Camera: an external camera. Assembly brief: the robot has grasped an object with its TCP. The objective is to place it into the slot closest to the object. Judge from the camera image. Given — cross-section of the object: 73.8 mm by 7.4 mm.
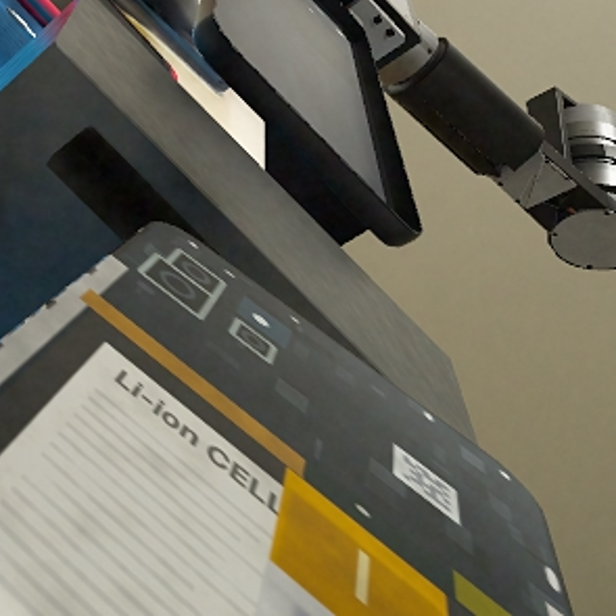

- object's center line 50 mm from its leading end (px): (290, 489)
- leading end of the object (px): (322, 355)
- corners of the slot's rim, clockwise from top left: (43, 162), (89, 124), (361, 396), (306, 424)
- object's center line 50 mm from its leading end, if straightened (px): (352, 603)
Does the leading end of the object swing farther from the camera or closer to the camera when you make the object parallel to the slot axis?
closer
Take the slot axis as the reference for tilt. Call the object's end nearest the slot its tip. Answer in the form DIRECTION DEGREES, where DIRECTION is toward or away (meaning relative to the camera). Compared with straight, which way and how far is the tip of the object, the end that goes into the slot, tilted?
away 18
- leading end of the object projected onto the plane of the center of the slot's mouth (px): (314, 289)
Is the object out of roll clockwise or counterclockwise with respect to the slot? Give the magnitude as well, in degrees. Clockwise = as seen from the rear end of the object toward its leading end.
counterclockwise, 17 degrees
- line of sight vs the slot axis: 33 degrees
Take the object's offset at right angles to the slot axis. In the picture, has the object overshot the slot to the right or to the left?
It has overshot to the right.
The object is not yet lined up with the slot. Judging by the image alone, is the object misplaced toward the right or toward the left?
Toward the right
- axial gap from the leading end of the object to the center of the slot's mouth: 21 mm
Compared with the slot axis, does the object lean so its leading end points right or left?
right
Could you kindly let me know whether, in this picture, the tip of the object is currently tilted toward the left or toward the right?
The tip is tilted toward the right.
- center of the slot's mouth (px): (202, 279)
